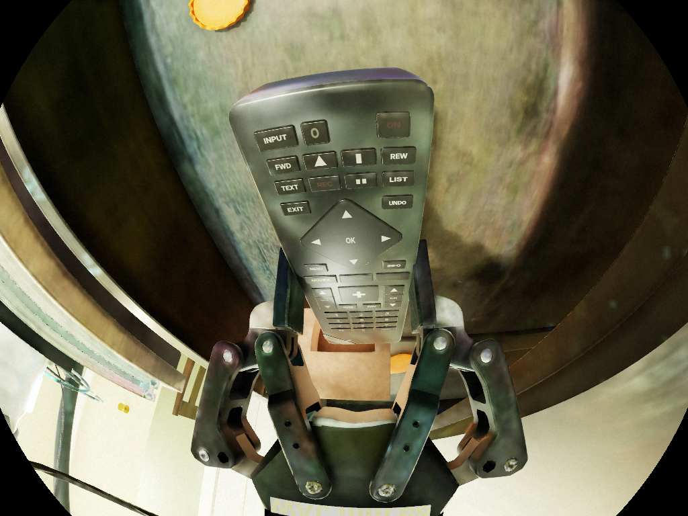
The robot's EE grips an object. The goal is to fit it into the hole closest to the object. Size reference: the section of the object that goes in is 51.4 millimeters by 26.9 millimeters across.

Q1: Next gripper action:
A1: Tilt the object's rear end 13° down in the image, pivoting on its leading end. Move the object 18.4 mm left and 1.9 mm down in the image. Then slide it straight in.
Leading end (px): [364, 327]
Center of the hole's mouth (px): [342, 335]
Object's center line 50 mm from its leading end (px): [359, 294]
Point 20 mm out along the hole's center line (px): [339, 331]
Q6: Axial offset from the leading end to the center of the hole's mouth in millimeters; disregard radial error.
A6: Can't tell exactly from nearly end-on: probably 5 to 28 mm. A side view would help.
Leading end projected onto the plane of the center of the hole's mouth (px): [365, 332]
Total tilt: 13°
